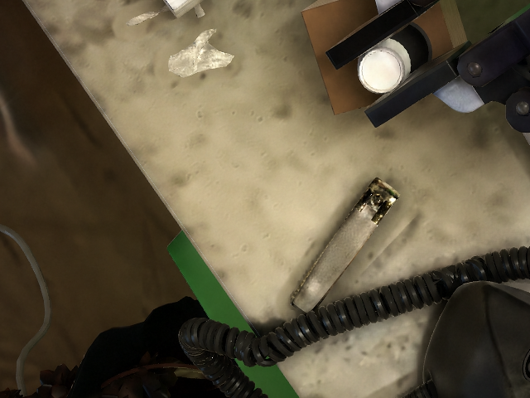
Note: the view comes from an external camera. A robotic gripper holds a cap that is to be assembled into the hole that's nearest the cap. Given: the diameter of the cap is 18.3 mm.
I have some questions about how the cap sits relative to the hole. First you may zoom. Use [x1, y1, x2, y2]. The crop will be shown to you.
[330, 20, 460, 150]
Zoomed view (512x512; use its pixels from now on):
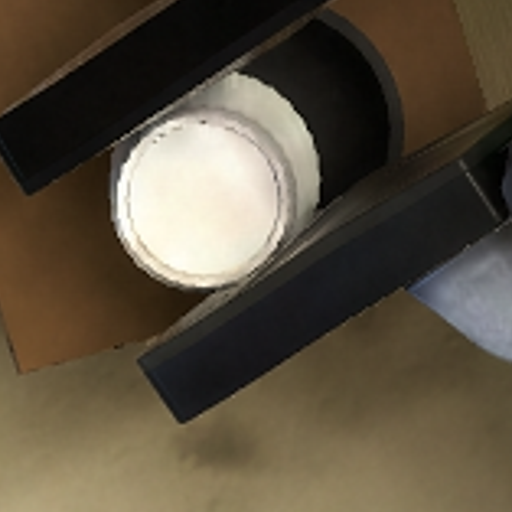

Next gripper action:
Tilt the cap's rear end 9.3° left and 7.0° toward the bottom of the picture, pivoting on its leading end. Shift the cap 3.6 mm right and 3.1 mm toward the top of the picture. Then slide it straight in.

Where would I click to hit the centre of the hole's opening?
(277, 125)

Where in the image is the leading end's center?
(215, 176)

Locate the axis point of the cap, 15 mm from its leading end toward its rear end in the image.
(205, 193)

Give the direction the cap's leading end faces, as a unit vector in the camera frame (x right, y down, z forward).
[0.13, -0.18, 0.98]

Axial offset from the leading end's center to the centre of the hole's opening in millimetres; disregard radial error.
7.9 mm

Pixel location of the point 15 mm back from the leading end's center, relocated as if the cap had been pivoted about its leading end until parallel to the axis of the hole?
(175, 214)

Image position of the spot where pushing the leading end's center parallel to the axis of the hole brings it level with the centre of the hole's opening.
(235, 157)

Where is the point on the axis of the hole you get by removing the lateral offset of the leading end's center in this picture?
(257, 143)
